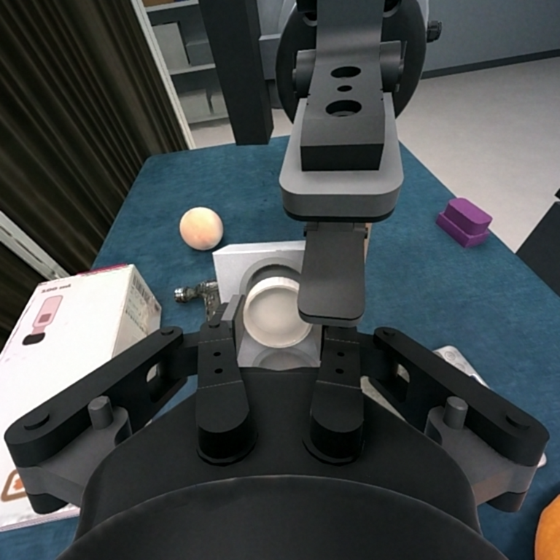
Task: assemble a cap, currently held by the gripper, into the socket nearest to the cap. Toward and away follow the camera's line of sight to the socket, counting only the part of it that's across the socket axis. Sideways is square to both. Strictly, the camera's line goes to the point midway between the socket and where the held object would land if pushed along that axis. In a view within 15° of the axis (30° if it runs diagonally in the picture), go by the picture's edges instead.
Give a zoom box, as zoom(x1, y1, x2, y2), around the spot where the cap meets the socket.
zoom(200, 240, 330, 370)
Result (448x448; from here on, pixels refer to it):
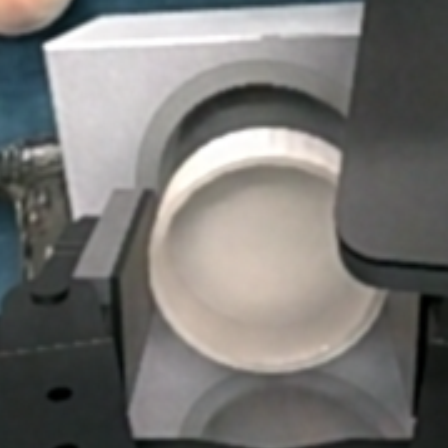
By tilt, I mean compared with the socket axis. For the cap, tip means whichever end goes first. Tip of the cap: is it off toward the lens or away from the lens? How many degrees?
Away from the lens, 6°
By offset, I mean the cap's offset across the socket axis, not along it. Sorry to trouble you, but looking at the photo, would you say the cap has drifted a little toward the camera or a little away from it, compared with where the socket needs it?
away
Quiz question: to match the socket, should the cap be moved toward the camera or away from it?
Toward it
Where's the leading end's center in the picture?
x=270, y=230
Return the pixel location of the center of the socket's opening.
x=268, y=197
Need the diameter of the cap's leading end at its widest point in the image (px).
221
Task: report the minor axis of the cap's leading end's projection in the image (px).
200
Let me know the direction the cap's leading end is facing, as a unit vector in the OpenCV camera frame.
[0.01, -0.32, 0.95]
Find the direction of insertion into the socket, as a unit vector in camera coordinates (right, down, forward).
[0.22, -0.32, 0.92]
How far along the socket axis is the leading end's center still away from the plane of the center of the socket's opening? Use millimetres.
7 mm
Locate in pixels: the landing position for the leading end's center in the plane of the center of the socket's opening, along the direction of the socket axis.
x=278, y=214
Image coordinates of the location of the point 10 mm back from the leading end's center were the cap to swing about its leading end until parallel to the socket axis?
x=257, y=253
